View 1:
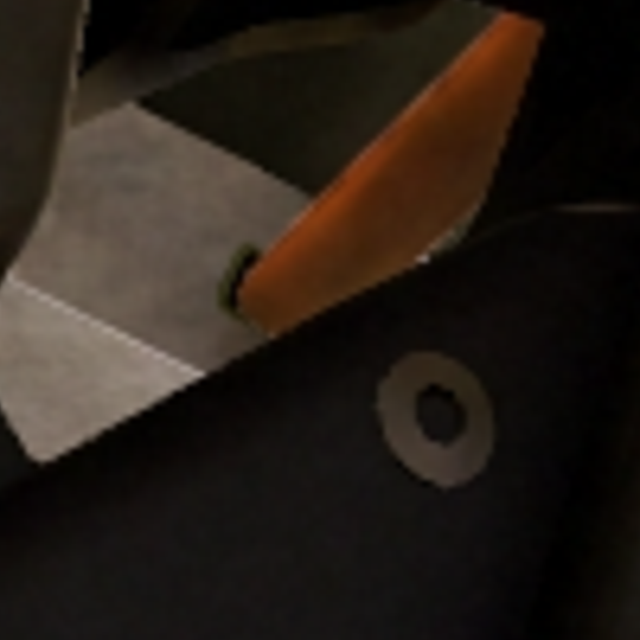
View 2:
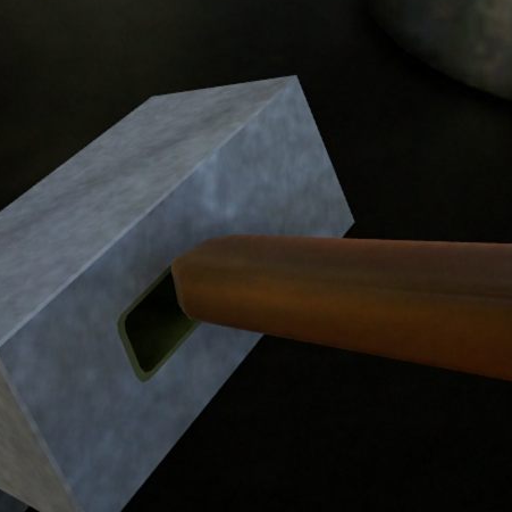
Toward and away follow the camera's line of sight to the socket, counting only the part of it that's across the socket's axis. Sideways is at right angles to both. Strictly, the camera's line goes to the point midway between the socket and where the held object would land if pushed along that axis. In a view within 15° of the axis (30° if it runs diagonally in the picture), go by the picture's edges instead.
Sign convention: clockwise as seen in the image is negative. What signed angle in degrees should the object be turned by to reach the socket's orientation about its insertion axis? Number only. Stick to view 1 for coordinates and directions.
12
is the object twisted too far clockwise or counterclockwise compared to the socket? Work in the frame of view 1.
clockwise
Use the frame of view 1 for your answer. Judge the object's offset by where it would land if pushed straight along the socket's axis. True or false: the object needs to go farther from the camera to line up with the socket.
True
